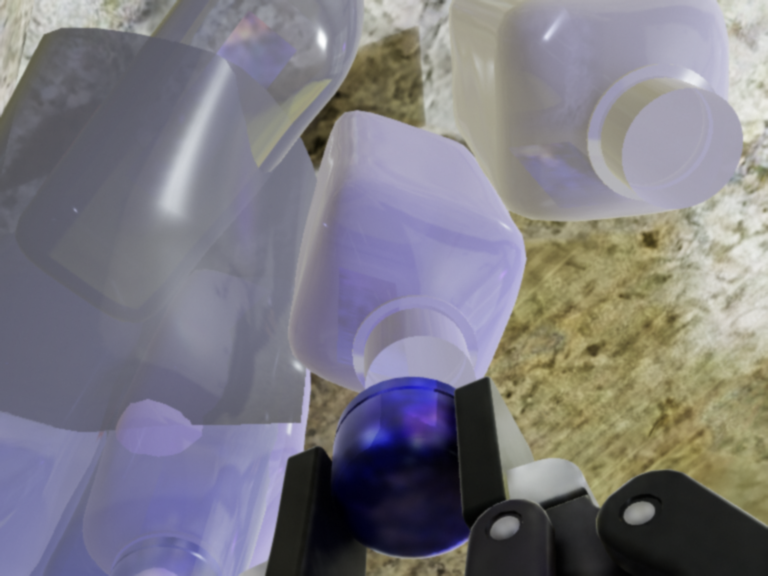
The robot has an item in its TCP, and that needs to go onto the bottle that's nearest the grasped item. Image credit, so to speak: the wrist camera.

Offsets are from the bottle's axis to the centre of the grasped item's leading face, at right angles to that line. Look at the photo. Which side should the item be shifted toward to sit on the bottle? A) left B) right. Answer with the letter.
B
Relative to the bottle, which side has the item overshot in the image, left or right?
Left
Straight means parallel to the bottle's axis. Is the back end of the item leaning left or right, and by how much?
Left, 4°
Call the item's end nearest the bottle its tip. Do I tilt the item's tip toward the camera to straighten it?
No.
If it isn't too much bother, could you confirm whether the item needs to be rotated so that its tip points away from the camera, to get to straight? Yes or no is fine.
Yes
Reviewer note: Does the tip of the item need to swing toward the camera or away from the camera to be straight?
The tip needs to swing 5° away from the camera.
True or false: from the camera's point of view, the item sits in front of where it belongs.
True
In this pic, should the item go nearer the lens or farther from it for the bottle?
Farther
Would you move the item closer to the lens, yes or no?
No
